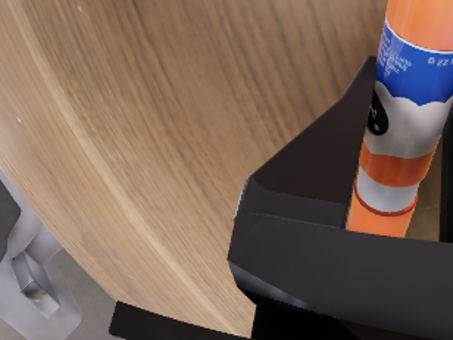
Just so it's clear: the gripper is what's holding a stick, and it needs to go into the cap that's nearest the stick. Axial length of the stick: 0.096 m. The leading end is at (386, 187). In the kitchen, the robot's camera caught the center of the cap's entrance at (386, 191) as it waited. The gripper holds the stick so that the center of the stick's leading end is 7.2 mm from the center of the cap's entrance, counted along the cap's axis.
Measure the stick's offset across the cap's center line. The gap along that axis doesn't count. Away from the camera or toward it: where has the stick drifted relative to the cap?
Toward it
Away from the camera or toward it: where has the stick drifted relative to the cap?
Toward it
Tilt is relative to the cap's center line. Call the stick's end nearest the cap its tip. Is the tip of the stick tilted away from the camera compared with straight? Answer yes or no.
yes
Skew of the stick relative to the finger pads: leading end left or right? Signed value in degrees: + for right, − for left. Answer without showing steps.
0
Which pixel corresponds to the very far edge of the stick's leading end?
(392, 165)
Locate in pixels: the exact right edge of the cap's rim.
(415, 199)
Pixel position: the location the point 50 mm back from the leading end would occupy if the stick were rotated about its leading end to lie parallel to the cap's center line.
(411, 88)
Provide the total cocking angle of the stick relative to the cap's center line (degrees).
5°
